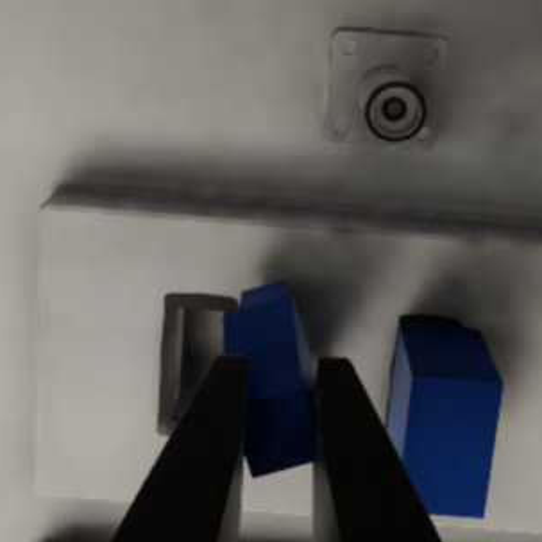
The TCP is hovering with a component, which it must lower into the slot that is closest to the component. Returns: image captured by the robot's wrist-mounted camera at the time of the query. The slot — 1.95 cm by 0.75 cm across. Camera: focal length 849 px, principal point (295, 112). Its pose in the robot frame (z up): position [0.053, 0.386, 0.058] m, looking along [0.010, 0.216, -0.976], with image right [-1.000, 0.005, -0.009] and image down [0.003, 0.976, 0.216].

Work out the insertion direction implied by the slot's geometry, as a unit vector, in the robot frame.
[0.00, 0.00, -1.00]
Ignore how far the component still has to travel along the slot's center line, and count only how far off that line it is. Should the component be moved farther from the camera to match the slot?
Yes
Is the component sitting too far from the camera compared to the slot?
No
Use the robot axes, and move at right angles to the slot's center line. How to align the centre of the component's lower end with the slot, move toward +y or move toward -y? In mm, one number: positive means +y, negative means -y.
+6.1
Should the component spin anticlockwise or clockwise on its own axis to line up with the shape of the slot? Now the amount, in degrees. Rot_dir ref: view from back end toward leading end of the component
21 deg clockwise
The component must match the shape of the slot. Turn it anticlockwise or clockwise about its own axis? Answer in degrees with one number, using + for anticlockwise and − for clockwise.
-21
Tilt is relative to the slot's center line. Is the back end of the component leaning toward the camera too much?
Yes
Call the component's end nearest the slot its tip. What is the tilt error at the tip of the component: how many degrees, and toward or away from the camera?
3° away from the camera
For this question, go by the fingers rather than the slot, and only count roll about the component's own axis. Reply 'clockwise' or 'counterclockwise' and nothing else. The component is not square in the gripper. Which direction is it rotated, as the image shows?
counterclockwise
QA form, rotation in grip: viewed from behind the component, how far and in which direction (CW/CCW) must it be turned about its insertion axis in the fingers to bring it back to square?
19° CW
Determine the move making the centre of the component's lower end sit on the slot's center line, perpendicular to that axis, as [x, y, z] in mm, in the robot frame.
[13.1, 6.1, 0.0]
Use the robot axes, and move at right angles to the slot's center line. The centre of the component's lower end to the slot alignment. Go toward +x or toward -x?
+x
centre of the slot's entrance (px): (197, 366)
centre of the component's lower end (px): (280, 340)
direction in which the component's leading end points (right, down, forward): [0.00, -0.17, 0.99]
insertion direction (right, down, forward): [0.01, -0.22, 0.98]
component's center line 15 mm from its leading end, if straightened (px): (277, 394)
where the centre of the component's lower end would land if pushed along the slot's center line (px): (281, 330)
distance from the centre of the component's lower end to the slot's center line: 14.4 mm
